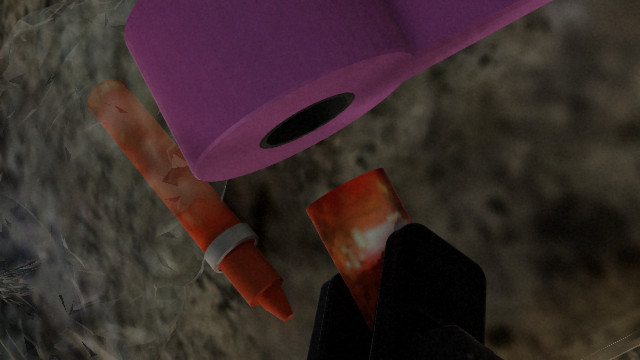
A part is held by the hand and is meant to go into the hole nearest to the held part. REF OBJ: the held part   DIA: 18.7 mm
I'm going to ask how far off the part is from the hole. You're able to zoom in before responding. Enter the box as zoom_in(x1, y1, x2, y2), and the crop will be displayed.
zoom_in(220, 30, 460, 270)
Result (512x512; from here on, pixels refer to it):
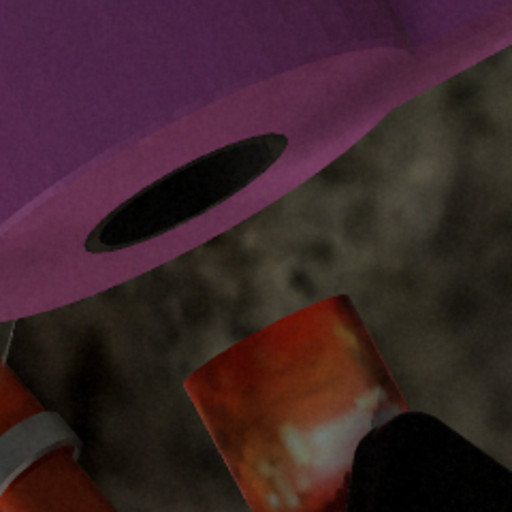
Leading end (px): (266, 340)
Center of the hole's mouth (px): (186, 195)
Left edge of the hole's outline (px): (100, 242)
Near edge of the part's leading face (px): (260, 329)
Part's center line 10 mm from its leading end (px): (314, 428)
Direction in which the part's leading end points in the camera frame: [-0.47, -0.87, 0.15]
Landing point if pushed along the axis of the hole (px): (189, 199)

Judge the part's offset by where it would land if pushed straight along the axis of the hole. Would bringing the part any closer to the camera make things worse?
No

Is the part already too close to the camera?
No
